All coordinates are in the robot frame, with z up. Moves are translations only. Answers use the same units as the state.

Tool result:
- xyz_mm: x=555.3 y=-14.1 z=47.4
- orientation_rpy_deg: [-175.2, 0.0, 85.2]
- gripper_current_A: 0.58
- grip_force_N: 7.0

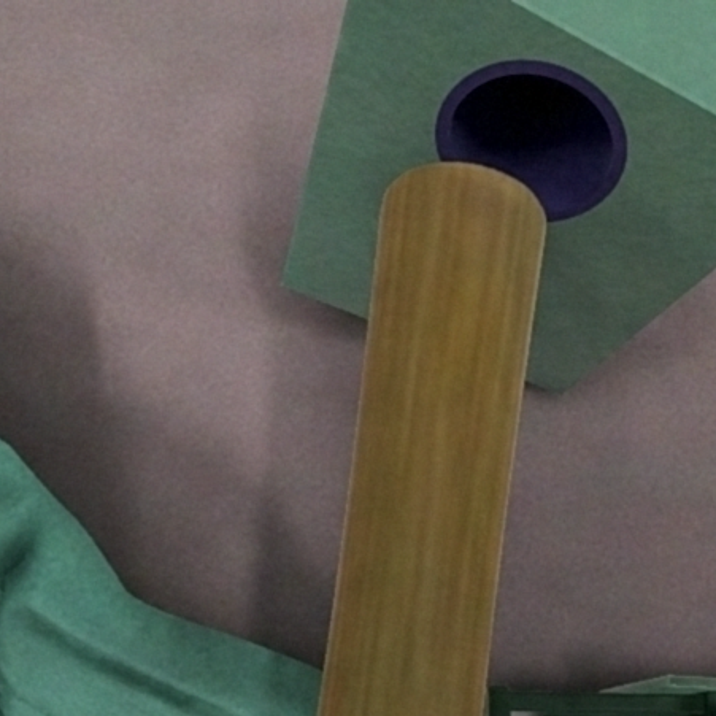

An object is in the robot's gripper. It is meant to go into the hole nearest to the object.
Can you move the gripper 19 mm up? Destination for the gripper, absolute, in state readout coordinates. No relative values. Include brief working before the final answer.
Now at x=555.3 y=-14.1 z=47.4
Move by x=0.0 y=0.0 z=19.0
x: 555.3 + 0.0 = 555.3
y: -14.1 + 0.0 = -14.1
z: 47.4 + 19.0 = 66.4
Answer: x=555.3 y=-14.1 z=66.4
